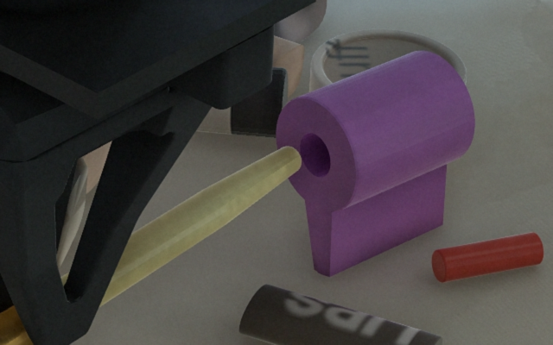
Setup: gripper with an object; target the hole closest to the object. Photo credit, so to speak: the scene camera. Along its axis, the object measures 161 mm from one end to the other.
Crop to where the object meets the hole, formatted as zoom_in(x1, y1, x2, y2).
zoom_in(130, 20, 370, 260)
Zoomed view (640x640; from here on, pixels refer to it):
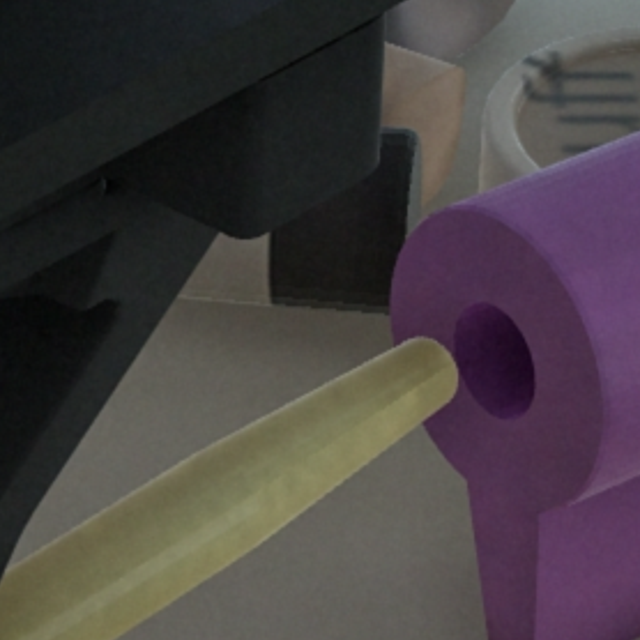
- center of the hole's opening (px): (494, 361)
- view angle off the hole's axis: 53.4°
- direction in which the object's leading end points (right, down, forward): [0.62, -0.41, 0.66]
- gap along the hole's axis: 8.9 mm
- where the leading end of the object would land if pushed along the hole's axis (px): (502, 338)
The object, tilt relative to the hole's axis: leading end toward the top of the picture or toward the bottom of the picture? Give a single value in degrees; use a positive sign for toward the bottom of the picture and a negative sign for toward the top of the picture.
-8.2
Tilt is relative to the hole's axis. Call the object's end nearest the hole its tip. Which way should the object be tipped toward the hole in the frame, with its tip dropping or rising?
dropping
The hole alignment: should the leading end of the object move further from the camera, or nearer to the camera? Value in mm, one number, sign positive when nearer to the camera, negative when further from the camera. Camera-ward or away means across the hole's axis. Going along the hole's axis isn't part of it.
-2.7
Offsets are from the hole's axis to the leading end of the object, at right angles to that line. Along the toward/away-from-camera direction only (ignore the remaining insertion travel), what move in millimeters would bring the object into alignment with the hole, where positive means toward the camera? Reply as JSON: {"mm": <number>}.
{"mm": -2.7}
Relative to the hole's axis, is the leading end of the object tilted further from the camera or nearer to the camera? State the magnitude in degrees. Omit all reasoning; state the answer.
6.5° further
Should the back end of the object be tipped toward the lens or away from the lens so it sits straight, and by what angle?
Away from the lens, 6.5°
